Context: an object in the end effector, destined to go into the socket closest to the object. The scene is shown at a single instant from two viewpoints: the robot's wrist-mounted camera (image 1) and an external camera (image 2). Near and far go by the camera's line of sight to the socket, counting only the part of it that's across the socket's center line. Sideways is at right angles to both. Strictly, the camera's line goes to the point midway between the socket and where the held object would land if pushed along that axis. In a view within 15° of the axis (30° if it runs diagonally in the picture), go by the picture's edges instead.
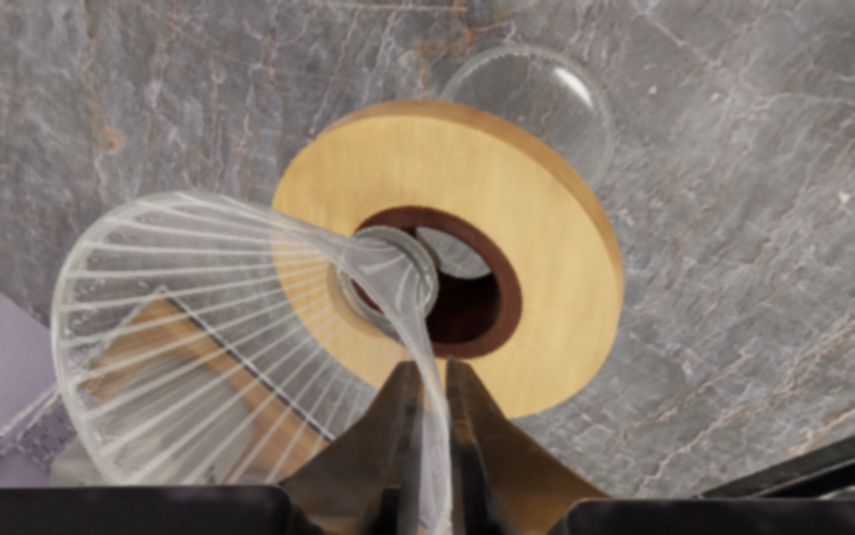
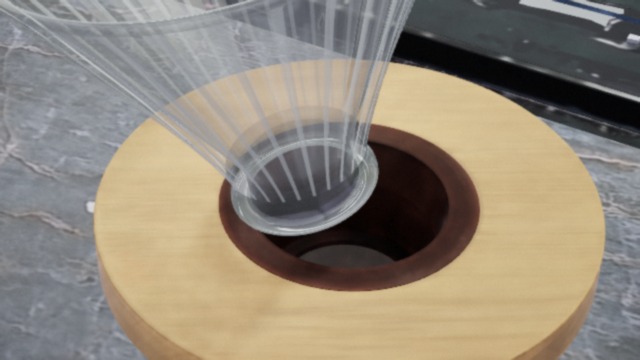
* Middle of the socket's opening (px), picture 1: x=429, y=288
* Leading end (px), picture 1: x=387, y=277
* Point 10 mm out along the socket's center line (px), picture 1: x=418, y=307
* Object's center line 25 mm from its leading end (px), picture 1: x=351, y=310
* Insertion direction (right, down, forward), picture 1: [0.35, -0.56, 0.75]
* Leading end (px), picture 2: x=305, y=184
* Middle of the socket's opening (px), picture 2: x=349, y=199
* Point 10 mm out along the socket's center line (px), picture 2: x=350, y=166
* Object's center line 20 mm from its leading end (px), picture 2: x=284, y=116
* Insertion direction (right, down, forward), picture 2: [-0.02, 0.77, 0.63]
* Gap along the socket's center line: 12.9 mm
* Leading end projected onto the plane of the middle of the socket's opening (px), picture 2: x=304, y=228
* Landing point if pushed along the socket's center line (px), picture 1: x=403, y=254
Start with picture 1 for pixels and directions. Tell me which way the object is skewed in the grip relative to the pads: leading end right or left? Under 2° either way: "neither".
Right
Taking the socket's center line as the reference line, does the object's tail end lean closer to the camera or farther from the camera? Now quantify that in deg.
12° closer
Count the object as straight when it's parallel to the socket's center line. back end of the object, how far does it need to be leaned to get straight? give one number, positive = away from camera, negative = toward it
+12°
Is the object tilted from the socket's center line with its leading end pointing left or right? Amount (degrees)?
6° right
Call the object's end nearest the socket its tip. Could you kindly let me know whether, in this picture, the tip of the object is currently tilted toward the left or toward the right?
The tip is tilted toward the right.
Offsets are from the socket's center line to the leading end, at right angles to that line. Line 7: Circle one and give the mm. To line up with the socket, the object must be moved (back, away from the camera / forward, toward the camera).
Back, away from the camera, 6.5 mm
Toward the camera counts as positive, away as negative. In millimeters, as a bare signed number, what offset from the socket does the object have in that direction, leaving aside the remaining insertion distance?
6.5
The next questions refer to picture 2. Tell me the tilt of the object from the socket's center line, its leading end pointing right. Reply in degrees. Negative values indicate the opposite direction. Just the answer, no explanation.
13
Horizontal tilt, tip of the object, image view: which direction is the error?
Right
